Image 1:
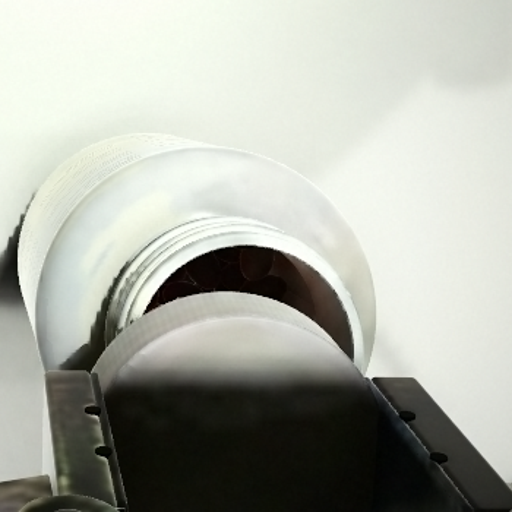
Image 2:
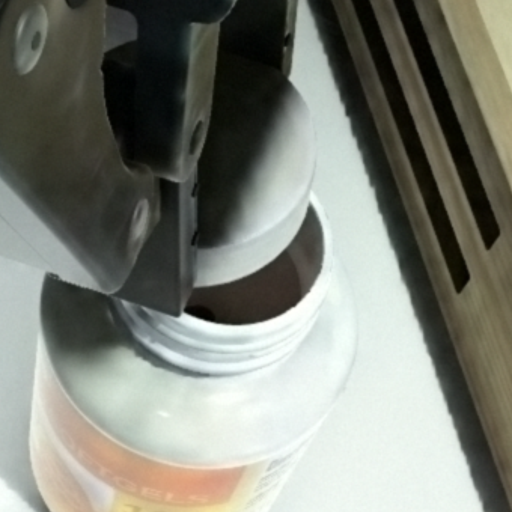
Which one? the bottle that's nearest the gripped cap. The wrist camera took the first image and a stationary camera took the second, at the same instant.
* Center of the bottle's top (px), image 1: [244, 353]
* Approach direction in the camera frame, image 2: [-0.20, 0.39, 0.90]
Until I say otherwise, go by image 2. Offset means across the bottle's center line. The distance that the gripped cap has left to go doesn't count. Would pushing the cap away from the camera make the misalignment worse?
Yes
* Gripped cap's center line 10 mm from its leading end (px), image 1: [235, 458]
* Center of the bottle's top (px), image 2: [228, 236]
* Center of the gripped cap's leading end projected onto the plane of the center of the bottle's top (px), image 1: [213, 421]
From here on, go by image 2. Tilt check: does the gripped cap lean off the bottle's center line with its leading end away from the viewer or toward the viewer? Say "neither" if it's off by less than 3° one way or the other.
neither
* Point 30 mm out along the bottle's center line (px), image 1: [306, 411]
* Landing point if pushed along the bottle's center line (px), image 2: [179, 191]
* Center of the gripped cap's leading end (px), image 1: [219, 429]
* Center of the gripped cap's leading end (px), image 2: [182, 177]
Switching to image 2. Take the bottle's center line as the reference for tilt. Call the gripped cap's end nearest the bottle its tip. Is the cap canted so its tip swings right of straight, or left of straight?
Right
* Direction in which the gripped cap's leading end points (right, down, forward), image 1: [0.01, -0.16, 0.99]
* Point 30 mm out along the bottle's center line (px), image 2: [264, 128]
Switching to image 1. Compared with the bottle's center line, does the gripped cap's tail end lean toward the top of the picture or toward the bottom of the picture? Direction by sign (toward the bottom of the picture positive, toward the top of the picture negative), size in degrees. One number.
5.5
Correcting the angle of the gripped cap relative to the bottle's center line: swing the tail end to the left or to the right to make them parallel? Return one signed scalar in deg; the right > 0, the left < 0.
0.6
